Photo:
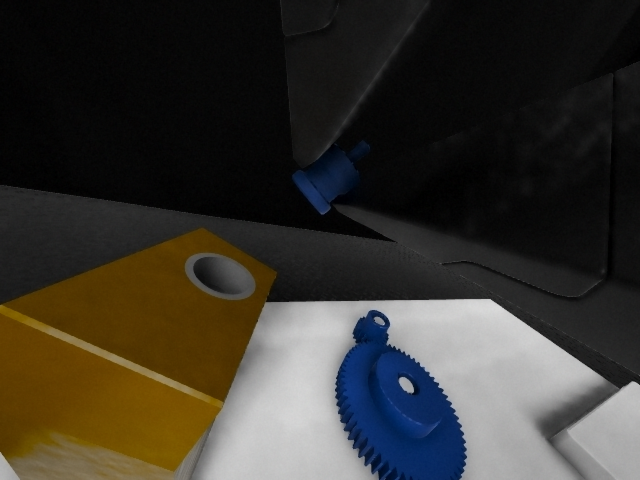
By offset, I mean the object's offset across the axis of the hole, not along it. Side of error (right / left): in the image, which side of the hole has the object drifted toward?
Right
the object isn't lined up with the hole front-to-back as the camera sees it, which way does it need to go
back, away from the camera
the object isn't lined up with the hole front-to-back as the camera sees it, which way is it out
forward, toward the camera
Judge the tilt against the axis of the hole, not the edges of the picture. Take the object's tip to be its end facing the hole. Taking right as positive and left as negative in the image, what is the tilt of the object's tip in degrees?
-15°
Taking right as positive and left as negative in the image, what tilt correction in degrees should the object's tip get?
15°
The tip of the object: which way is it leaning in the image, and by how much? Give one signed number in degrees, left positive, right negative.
15°
